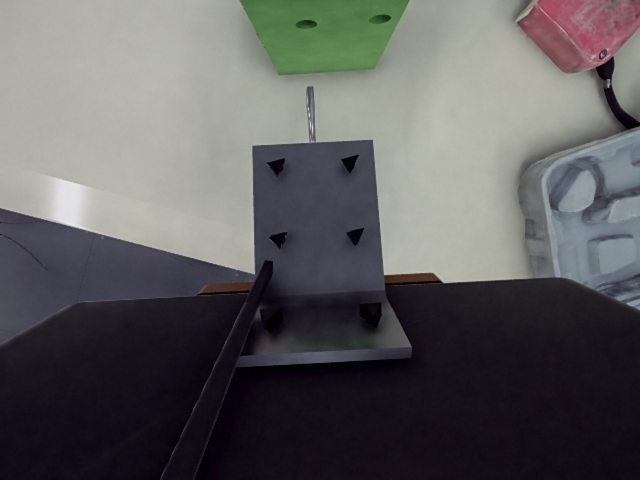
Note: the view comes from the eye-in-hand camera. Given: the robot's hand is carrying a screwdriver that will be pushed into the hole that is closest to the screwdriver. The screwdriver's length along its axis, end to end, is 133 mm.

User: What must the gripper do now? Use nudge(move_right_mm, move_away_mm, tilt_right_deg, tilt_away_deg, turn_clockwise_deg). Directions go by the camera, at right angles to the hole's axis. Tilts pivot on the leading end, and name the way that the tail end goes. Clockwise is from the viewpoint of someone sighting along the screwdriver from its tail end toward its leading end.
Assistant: nudge(0.1, 0.3, 0, -2, 0)
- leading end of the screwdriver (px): [309, 86]
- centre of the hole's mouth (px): [306, 24]
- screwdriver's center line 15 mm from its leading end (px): [311, 123]
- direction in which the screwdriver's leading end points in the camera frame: [-0.05, -0.96, -0.28]

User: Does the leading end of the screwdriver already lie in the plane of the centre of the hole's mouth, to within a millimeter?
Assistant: no
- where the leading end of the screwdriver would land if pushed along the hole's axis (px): [306, 24]
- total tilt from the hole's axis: 2°
